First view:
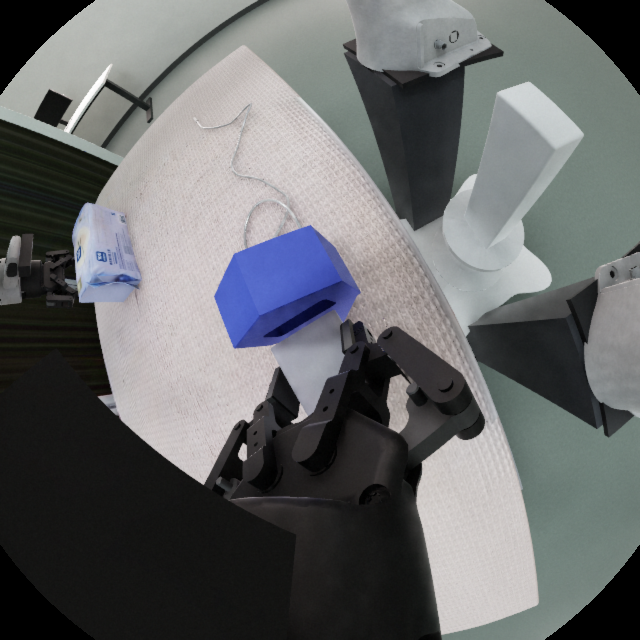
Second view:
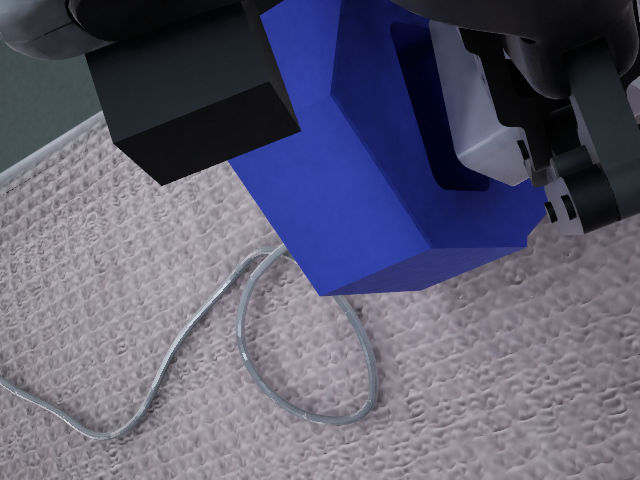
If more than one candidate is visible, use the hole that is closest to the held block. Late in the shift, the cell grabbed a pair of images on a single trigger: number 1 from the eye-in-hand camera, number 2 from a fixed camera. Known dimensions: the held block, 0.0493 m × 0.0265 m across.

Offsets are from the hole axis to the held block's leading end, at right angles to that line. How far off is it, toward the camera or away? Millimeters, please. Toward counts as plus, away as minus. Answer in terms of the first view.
-4 mm

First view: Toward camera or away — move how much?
4 mm toward the camera.

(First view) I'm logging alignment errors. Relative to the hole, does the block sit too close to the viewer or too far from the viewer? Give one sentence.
It sits too far from the viewer.

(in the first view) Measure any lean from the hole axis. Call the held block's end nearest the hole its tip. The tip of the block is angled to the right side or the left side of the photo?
It is angled to the left side.

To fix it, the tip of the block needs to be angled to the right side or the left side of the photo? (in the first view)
It needs to be angled to the right side.

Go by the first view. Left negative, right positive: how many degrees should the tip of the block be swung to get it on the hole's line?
4°

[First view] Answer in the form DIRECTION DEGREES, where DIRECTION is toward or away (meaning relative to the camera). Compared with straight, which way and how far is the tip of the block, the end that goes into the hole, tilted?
away 3

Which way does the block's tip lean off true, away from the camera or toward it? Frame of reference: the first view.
Away
